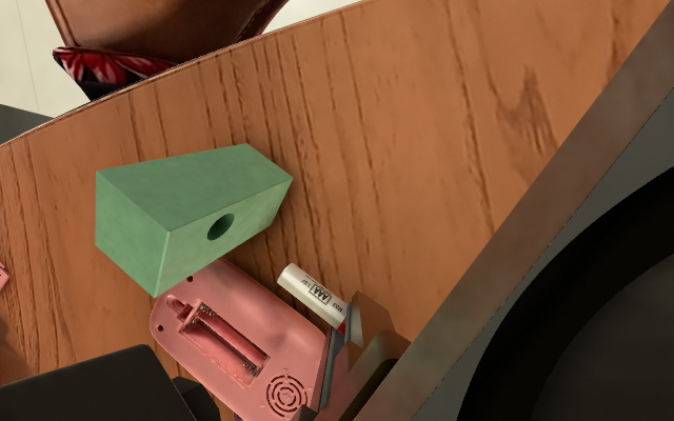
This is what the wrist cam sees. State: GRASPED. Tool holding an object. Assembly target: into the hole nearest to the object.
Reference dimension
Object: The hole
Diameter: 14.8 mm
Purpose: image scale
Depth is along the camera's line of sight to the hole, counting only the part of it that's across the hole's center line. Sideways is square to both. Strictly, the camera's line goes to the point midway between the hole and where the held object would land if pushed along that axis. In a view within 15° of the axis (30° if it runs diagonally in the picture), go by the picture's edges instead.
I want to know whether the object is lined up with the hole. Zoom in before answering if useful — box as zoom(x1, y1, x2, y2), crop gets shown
zoom(200, 140, 400, 340)
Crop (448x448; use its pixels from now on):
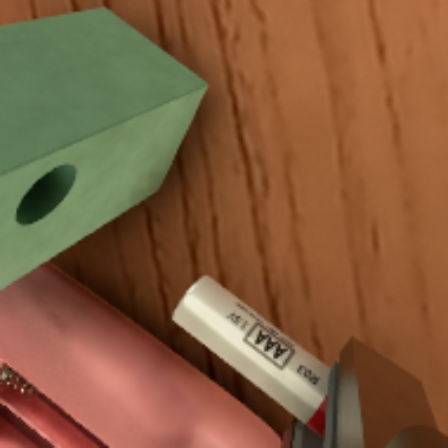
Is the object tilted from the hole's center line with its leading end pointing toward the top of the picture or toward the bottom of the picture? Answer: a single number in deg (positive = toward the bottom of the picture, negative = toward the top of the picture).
1
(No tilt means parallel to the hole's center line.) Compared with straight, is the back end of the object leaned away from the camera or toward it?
Toward the camera
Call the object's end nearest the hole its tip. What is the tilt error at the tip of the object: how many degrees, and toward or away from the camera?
3° away from the camera
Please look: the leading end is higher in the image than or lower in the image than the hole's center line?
higher
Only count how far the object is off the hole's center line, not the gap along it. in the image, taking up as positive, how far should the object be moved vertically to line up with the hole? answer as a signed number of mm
-2 mm
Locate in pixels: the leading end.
(189, 296)
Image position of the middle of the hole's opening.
(47, 194)
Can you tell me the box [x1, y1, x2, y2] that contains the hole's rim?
[15, 163, 76, 225]
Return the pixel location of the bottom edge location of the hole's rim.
(18, 224)
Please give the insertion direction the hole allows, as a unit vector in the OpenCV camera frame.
[-0.80, -0.59, 0.14]
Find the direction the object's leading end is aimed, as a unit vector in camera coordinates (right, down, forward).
[-0.81, -0.56, 0.18]
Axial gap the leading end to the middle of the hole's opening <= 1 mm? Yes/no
no
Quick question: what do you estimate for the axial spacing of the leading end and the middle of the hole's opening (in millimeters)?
34
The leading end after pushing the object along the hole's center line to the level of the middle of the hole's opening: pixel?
(58, 190)
